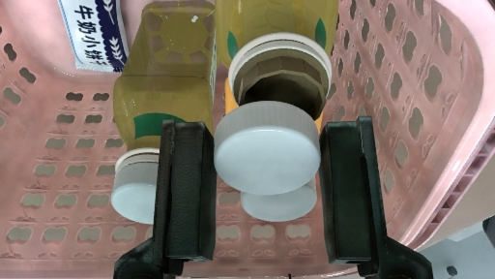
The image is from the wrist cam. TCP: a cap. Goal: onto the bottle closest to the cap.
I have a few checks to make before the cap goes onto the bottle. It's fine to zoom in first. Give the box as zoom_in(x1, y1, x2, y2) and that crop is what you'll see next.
zoom_in(130, 0, 350, 220)
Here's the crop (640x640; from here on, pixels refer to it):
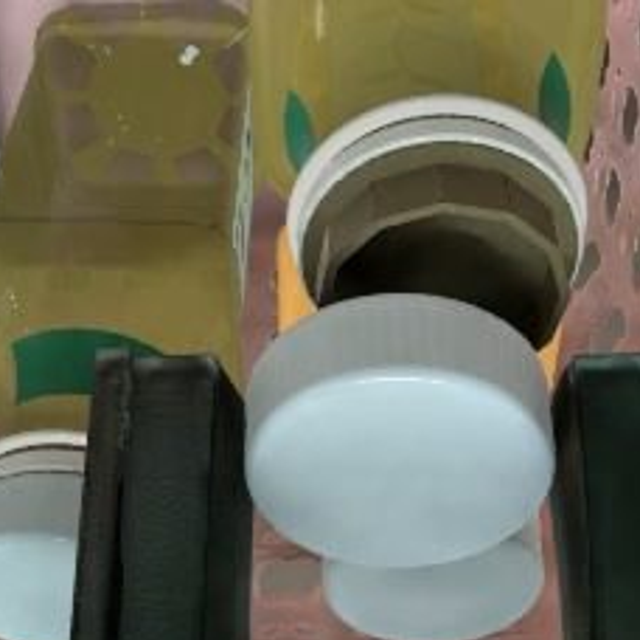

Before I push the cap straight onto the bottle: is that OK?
No. Move the cap 7 mm right and 7 mm towards the camera. Then guide it straight on.

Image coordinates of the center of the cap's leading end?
(396, 405)

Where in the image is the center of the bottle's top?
(443, 305)

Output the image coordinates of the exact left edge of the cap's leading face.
(248, 414)

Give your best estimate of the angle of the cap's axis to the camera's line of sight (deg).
47

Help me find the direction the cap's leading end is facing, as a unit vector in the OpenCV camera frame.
[0.01, -0.73, 0.68]

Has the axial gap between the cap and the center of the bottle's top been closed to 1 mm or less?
No

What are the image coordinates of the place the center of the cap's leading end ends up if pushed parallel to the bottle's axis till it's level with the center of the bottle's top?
(393, 344)

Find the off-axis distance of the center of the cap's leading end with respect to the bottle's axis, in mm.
10
